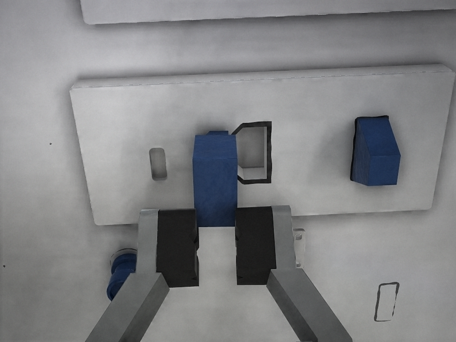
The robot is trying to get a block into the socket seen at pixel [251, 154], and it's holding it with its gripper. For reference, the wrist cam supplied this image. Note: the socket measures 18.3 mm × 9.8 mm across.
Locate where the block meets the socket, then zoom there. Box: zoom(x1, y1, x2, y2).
zoom(120, 50, 290, 220)
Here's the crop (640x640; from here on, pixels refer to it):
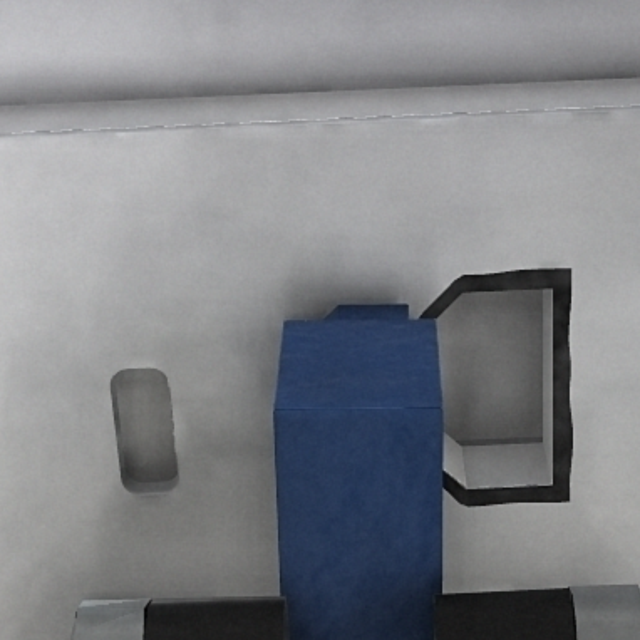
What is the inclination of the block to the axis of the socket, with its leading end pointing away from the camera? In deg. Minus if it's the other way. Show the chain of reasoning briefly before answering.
If it were straight, the block would be seen about 25° from end-on
It's seen about 24° from end-on
Its tail end leans 25 - 24 = 1° towards the camera, so its leading end points away from the camera
So: 1
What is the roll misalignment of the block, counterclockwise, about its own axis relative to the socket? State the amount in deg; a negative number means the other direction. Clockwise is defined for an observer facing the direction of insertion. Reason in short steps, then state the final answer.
Across its leading end, its midline runs from (316, 397) to (408, 396)
Matched to the socket, that would run from (316, 398) to (408, 394)
So it's rolled about 2° clockwise
So: -2
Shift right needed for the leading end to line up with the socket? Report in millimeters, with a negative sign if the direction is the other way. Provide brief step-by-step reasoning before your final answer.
Leading end at (362, 396), socket at (494, 393)
Gap along the axis ≈ 1.1 mm
Pushed straight in, it lands at (362, 391)
Its miss has a component of 131.3 px left
Scale that way ≈ 12.08 px/mm
Offset = 131.3 / 12.08 = 10.9 mm
So: 10.9
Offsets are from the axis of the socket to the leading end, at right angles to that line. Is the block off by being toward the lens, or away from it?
Toward the lens, 1.5 mm.
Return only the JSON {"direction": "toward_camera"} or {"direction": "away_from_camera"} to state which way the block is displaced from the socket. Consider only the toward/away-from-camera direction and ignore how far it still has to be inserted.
{"direction": "toward_camera"}
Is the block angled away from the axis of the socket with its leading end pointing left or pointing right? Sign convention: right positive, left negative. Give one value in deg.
1
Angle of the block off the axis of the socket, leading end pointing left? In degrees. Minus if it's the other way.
-1
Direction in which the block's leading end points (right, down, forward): [-0.02, -0.44, 0.90]
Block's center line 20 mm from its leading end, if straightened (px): (365, 514)
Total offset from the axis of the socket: 11.0 mm
